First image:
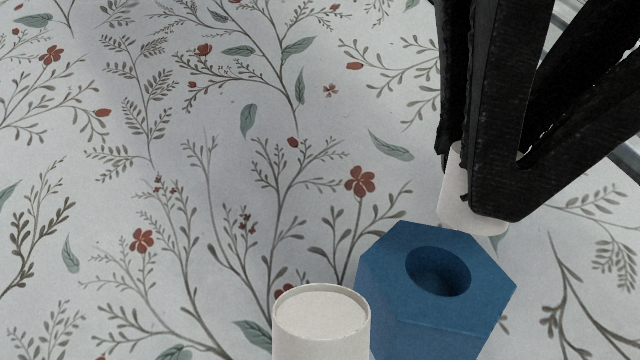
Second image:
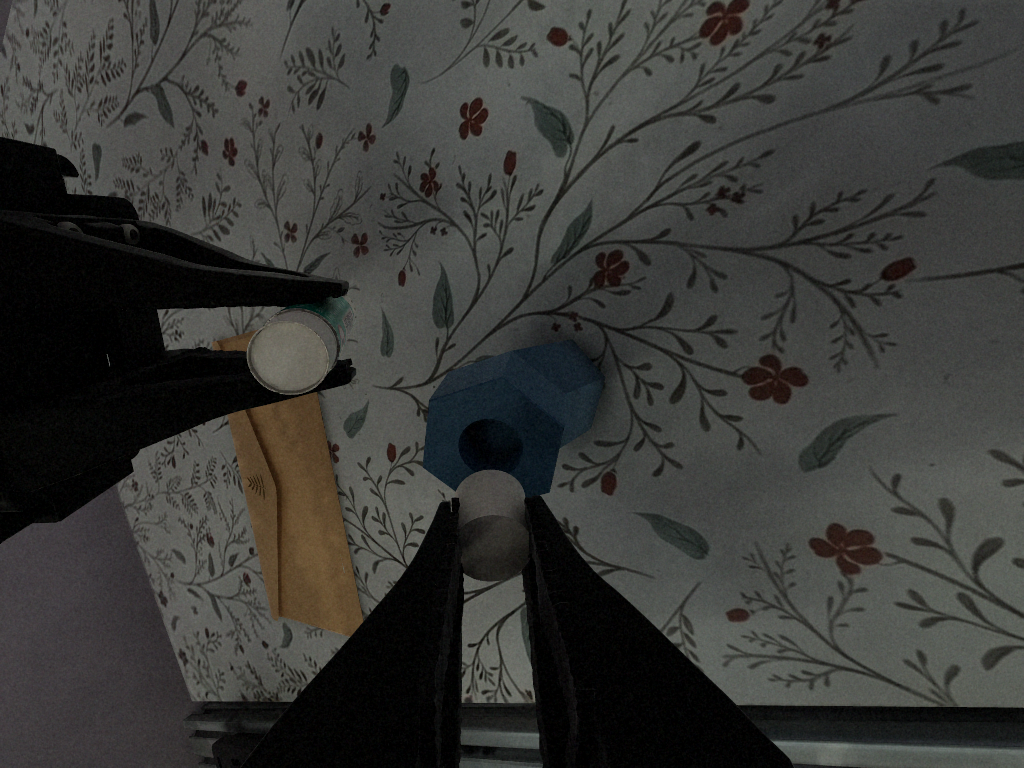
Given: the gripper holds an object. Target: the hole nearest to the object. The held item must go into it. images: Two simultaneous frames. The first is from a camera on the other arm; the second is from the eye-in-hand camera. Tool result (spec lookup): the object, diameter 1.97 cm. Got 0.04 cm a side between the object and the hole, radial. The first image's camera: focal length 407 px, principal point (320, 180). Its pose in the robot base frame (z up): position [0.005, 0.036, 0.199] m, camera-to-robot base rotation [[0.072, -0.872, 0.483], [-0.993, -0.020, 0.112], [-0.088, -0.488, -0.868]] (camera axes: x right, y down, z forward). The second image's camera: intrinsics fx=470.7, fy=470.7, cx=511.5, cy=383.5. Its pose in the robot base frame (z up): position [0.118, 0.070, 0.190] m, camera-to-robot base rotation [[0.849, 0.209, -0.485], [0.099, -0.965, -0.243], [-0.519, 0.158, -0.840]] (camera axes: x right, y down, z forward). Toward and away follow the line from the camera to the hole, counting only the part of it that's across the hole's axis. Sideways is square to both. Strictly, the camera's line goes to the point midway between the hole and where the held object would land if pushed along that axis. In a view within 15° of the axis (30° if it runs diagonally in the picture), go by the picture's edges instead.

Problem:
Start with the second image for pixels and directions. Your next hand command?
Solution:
Tilt the object's back end 10° left and 4° away from the camera, pivoting on its leading end. Shift the object 4.1 mm left and 4.3 mm toward the camera. Then guide it straight in.
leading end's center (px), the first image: (471, 217)
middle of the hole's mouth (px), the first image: (437, 269)
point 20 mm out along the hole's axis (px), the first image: (456, 221)
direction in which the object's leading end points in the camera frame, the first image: [-0.07, 0.90, 0.43]
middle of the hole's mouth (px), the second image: (490, 448)
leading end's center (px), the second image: (489, 500)
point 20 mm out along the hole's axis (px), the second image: (479, 484)
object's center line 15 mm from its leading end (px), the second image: (491, 534)
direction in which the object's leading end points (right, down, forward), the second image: [-0.07, -0.35, 0.94]
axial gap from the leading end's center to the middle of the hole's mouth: 19.7 mm
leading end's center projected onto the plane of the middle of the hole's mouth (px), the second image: (499, 463)
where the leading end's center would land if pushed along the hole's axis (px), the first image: (451, 264)
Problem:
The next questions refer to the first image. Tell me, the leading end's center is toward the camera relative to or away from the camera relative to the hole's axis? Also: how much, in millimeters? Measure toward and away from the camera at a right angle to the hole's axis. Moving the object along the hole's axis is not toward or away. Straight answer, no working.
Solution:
4.9 mm away
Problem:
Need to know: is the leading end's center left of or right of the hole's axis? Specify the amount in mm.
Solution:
3.3 mm right
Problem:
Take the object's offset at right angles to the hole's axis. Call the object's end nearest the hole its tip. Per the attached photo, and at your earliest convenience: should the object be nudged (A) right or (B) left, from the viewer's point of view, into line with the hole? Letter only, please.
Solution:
B
